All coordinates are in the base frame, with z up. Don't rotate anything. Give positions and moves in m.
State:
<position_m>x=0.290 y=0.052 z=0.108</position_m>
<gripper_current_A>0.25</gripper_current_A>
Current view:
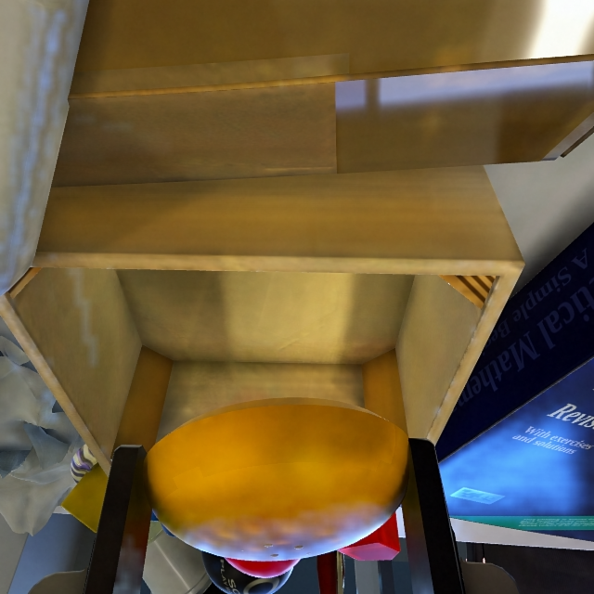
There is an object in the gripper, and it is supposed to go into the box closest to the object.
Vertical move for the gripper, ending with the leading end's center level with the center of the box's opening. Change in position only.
x=0.000 y=0.000 z=-0.024
